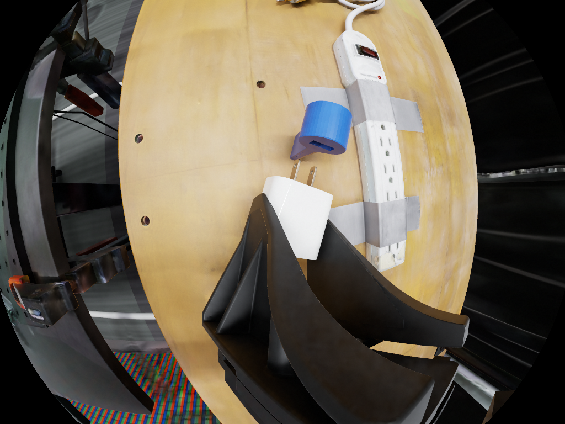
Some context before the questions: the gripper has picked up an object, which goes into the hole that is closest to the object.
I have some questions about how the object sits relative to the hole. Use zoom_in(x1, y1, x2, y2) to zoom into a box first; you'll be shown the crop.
zoom_in(270, 120, 400, 250)
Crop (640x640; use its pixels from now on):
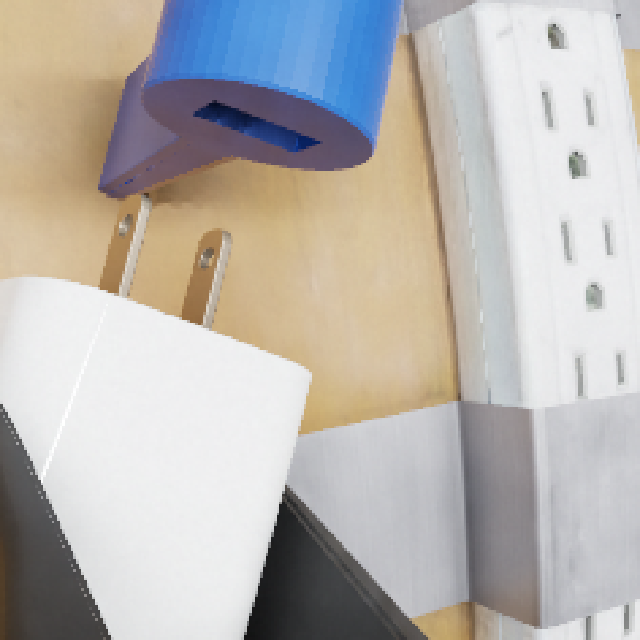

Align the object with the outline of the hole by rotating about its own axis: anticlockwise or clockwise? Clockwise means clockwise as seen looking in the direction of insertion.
anticlockwise

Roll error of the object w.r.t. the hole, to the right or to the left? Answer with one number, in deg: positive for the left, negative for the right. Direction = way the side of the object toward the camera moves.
-10

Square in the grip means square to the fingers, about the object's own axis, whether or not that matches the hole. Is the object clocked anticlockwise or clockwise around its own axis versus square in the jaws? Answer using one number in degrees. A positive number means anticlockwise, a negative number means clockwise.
5

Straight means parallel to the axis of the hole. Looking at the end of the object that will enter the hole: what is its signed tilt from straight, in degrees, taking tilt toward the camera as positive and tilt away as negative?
-4°

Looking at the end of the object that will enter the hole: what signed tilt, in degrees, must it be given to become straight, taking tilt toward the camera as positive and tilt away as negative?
4°

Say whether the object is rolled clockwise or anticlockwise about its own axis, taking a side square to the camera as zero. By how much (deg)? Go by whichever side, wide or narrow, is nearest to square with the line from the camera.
28° clockwise

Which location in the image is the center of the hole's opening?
(256, 127)

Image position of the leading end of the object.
(179, 214)

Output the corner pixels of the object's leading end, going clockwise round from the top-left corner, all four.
(122, 198), (144, 191), (235, 230), (210, 235)

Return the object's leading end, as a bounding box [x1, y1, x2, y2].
[122, 191, 235, 235]

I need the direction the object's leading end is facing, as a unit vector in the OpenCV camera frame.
[0.26, -0.97, 0.02]

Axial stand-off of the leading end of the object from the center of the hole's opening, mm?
14.1 mm

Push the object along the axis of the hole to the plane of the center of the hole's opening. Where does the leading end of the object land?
(203, 115)

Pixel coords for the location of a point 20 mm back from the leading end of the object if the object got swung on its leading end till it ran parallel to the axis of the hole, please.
(142, 361)

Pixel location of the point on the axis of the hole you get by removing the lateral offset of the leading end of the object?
(233, 226)

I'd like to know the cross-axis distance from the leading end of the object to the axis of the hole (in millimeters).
7.2
